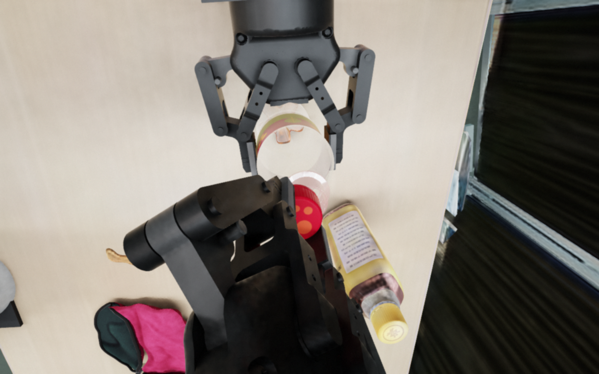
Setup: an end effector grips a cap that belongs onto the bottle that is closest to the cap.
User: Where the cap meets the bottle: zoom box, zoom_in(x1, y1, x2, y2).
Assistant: zoom_in(240, 140, 350, 250)
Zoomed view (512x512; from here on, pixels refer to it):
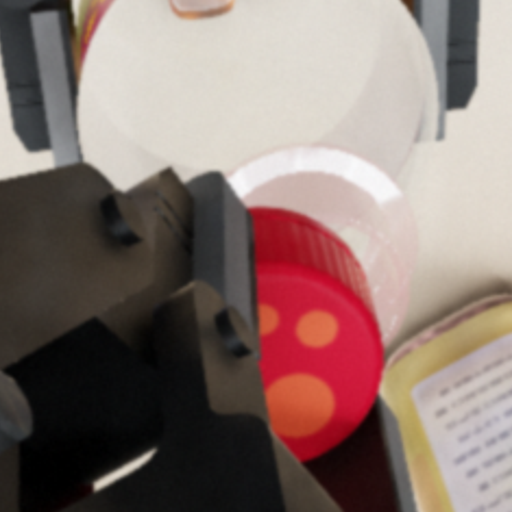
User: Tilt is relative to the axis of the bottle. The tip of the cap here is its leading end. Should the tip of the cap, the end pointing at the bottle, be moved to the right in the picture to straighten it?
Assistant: No
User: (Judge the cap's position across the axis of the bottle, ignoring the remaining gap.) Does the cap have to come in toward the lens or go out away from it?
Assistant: out
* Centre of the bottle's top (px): (319, 298)
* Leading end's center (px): (256, 310)
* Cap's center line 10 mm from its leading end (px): (261, 348)
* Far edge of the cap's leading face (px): (281, 405)
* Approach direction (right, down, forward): [-0.11, -0.40, 0.91]
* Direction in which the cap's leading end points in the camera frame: [-0.08, -0.41, 0.91]
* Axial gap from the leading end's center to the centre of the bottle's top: 8 mm
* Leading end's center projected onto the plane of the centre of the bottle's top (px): (250, 284)
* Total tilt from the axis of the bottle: 2°
